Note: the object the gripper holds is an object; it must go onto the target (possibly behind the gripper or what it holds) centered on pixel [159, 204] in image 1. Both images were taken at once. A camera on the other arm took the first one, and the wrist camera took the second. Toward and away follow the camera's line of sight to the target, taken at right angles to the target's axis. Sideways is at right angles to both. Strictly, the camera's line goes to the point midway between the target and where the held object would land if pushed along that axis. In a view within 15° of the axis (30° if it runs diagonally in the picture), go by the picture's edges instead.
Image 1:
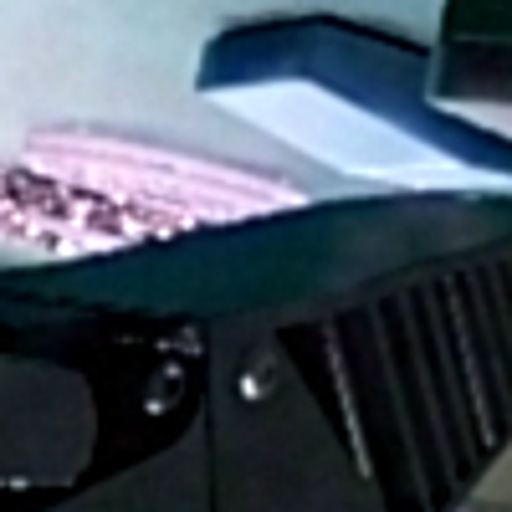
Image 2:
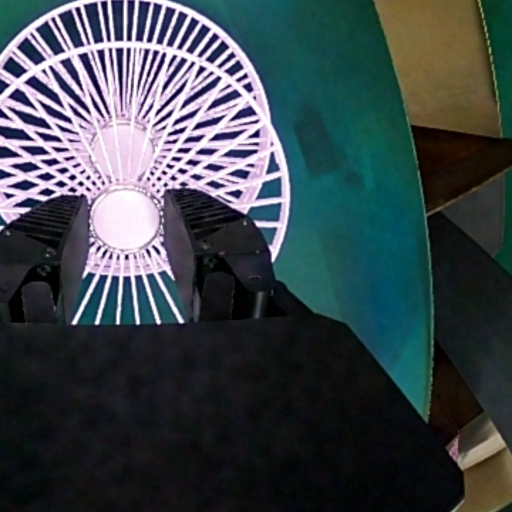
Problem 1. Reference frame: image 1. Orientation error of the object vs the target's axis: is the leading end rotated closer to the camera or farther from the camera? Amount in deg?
closer, 4°
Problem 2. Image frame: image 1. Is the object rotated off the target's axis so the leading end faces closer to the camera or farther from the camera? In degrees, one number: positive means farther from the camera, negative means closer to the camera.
-4
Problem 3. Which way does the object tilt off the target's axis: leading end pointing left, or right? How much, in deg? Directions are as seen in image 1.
right, 3°
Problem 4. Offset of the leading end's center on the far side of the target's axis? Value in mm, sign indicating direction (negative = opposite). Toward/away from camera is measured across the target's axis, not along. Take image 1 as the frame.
-16
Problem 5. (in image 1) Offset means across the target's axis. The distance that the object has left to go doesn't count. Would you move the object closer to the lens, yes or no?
No
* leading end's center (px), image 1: [174, 247]
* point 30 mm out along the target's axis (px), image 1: [148, 267]
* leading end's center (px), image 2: [125, 209]
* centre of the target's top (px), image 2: [123, 153]
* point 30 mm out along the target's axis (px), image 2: [123, 179]
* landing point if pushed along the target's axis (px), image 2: [125, 191]
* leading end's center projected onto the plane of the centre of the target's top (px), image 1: [181, 206]
